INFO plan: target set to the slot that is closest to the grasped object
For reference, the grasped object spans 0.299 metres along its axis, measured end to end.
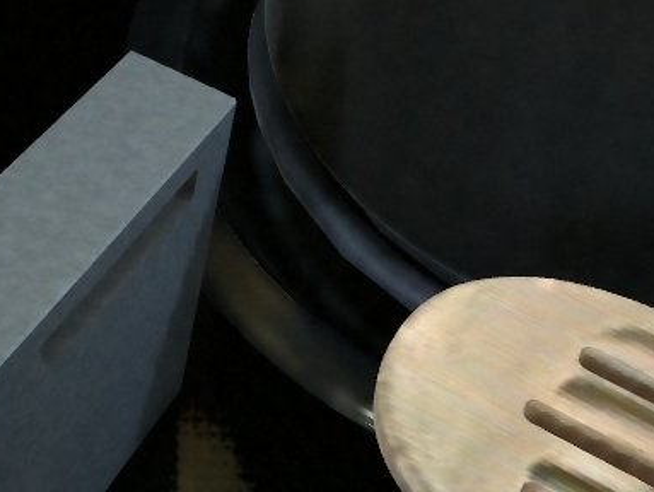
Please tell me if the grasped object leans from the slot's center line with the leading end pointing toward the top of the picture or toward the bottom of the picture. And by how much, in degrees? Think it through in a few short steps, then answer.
Leading end at x=390, y=346
30 mm back along its center line: x=584, y=442
If it were straight, that would be at x=583, y=443
The difference has a component of 1.0 px toward the top of the picture
At about 7.21 px/mm, that's 1.0 / 7.21 = 0.1 mm
Its tail end leans asin(0.1 / 30) = 0° that way
Final answer: 0 degrees
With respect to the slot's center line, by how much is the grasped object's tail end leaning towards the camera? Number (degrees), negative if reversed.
1
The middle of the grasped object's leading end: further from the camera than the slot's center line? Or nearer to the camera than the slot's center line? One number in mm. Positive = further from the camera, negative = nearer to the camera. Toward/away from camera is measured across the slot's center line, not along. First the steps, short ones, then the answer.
Leading end at x=390, y=346, slot at x=122, y=270
Gap along the axis ≈ 44.1 mm
Pushed straight in, it lands at x=132, y=217
Its miss has a component of 15.3 px nearer to the camera
Scale that way ≈ 1.91 px/mm
Offset = 15.3 / 1.91 = 8.0 mm
Final answer: -8.0
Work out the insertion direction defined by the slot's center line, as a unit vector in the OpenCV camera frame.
[-0.88, -0.40, 0.27]
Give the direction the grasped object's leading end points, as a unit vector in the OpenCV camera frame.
[-0.88, -0.39, 0.28]
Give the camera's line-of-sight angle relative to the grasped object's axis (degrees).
83 degrees
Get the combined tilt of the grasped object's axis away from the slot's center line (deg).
1 degree
